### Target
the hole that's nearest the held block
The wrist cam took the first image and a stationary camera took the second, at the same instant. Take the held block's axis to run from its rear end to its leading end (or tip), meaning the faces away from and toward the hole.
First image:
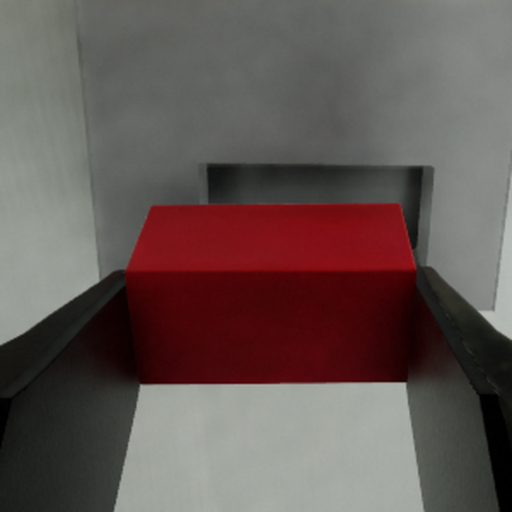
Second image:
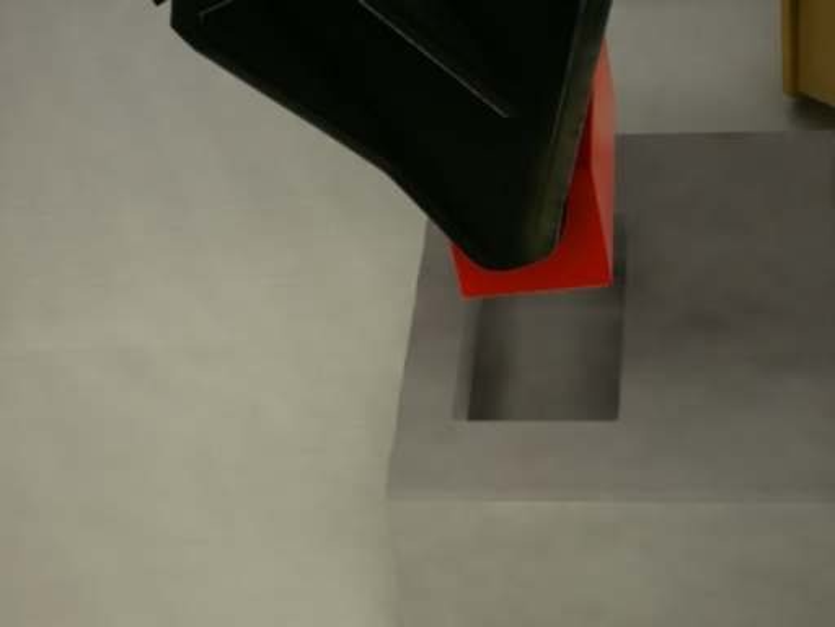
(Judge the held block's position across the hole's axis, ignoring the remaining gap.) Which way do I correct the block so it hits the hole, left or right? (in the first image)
right

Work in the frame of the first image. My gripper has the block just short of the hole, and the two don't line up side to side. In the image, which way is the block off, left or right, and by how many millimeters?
Left, 8.3 mm

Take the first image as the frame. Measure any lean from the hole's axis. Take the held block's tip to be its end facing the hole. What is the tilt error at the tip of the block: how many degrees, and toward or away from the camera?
5° toward the camera
